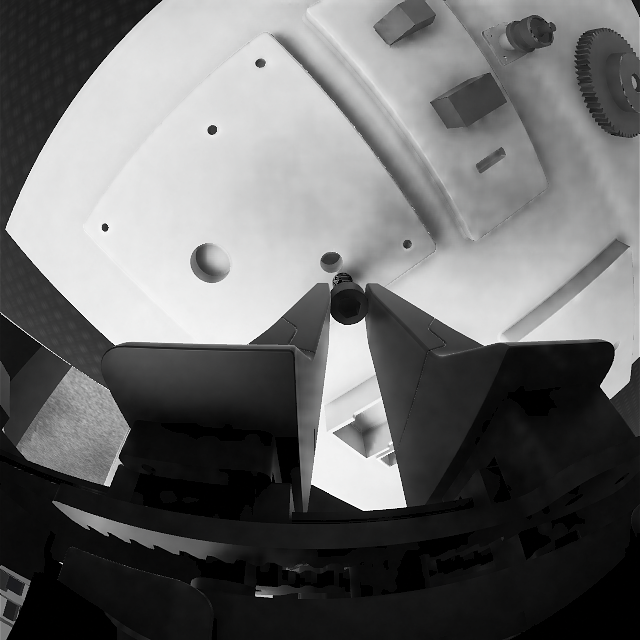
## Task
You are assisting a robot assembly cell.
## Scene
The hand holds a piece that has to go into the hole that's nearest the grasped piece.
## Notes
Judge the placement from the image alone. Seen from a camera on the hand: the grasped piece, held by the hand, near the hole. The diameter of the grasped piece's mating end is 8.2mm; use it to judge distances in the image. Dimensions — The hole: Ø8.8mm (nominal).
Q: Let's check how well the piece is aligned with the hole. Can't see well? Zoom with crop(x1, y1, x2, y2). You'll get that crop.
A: crop(290, 230, 400, 340)
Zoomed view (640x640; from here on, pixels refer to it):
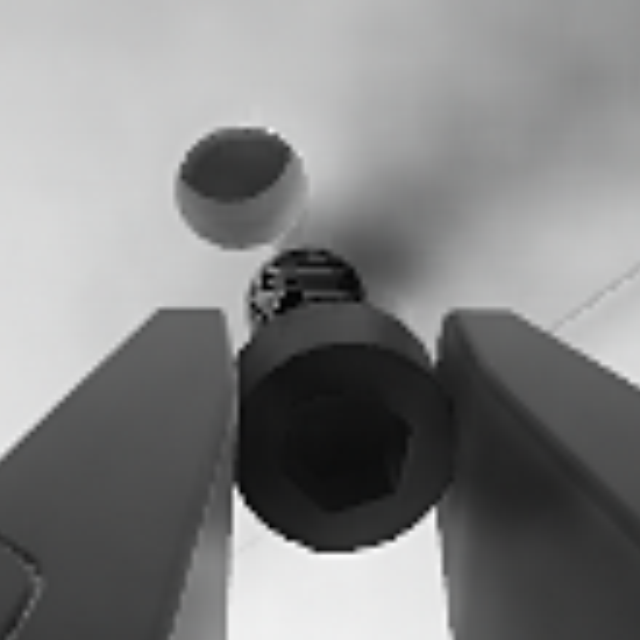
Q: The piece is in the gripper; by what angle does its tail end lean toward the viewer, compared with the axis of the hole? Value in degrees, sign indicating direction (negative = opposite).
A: 7
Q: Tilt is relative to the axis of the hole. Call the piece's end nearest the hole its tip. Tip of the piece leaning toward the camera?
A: No
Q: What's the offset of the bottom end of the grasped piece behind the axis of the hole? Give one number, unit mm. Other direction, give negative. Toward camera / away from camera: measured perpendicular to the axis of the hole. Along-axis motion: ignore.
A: 8.7
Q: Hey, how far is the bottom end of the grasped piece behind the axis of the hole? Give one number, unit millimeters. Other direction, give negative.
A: 8.7
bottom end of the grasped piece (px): (304,302)
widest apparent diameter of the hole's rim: 130 px
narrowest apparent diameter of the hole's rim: 120 px
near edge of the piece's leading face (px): (289,246)
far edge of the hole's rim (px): (259,246)
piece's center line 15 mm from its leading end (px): (324,373)
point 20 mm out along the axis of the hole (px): (273,304)
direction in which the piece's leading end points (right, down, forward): [-0.02, -0.41, 0.91]
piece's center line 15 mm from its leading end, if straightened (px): (333,398)
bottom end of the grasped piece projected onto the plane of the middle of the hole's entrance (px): (301,292)
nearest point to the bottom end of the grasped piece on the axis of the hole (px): (245,198)
